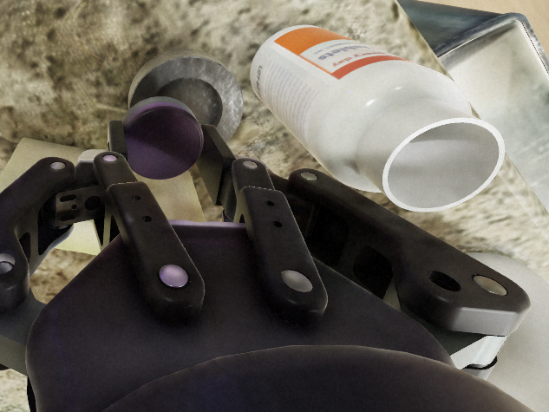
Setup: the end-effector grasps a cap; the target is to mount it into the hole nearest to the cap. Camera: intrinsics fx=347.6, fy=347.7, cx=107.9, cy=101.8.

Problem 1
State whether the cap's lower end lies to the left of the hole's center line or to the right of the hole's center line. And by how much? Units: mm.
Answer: 17.1 mm left
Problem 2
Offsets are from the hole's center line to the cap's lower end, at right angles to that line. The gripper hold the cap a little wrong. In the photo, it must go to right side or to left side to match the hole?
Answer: Right side
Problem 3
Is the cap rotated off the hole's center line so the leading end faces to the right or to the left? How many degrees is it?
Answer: 4° left
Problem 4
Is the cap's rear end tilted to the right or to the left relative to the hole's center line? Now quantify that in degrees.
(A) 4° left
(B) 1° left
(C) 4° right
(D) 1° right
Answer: C
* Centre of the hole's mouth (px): [185, 111]
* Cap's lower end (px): [157, 132]
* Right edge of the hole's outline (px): [221, 101]
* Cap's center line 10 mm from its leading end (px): [161, 142]
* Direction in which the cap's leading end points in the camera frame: [-0.03, -0.38, 0.93]
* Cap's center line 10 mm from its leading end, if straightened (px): [159, 142]
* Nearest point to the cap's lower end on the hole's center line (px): [193, 132]
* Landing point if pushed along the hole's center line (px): [153, 111]
